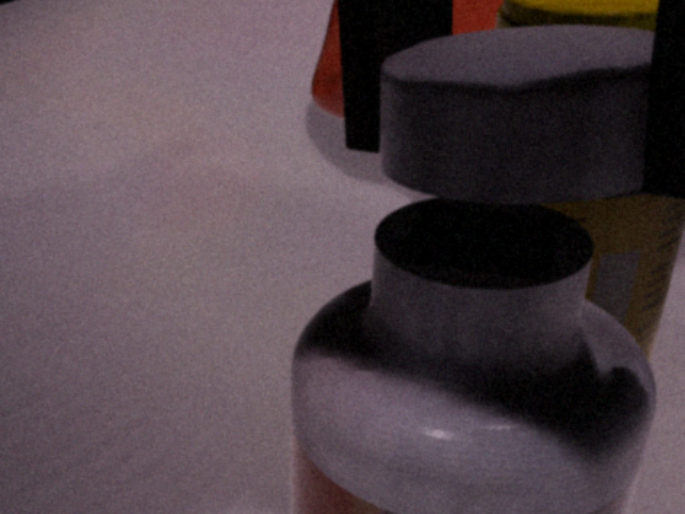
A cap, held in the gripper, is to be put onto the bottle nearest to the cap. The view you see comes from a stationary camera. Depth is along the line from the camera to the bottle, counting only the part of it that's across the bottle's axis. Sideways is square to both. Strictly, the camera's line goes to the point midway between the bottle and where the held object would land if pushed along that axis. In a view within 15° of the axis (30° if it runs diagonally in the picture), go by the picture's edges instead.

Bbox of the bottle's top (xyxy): [375, 195, 593, 289]
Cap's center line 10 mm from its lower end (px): (526, 86)
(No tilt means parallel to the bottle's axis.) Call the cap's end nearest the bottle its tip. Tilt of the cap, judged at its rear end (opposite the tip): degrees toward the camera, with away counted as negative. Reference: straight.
-4°
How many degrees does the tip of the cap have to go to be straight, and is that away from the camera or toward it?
4°, away from the camera
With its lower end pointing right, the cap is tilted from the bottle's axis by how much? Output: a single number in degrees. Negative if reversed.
4
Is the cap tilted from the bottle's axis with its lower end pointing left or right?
Right
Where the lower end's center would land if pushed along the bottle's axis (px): (510, 231)
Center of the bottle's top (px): (480, 238)
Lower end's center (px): (521, 156)
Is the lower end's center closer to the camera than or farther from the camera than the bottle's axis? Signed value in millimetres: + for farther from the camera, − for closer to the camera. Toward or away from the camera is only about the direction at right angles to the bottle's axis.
3
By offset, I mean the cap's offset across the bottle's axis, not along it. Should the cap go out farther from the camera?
No
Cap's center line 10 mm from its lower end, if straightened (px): (530, 88)
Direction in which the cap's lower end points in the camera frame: [0.12, 0.88, 0.46]
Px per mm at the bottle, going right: 7.1
